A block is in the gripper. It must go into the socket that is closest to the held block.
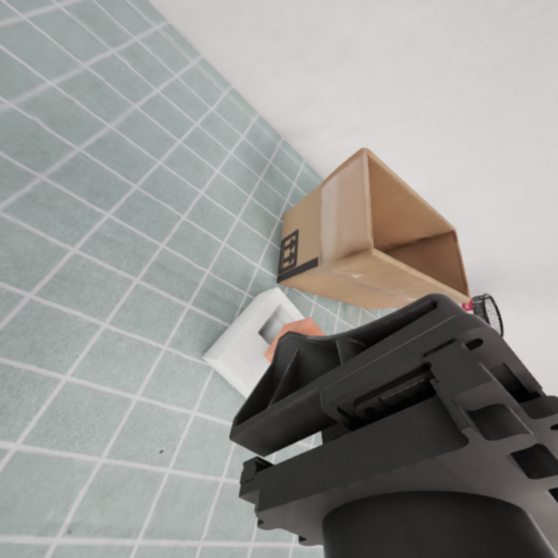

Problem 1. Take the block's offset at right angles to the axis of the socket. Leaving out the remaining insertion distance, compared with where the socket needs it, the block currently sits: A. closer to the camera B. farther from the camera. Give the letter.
A
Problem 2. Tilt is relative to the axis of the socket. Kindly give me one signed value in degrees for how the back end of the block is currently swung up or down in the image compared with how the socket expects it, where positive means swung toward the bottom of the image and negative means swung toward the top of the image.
-4°
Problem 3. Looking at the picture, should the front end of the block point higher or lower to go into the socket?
higher
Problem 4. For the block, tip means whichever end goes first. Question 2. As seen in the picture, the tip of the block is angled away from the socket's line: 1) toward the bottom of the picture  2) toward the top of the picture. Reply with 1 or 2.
1
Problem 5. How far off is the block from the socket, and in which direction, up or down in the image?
18.9 mm down
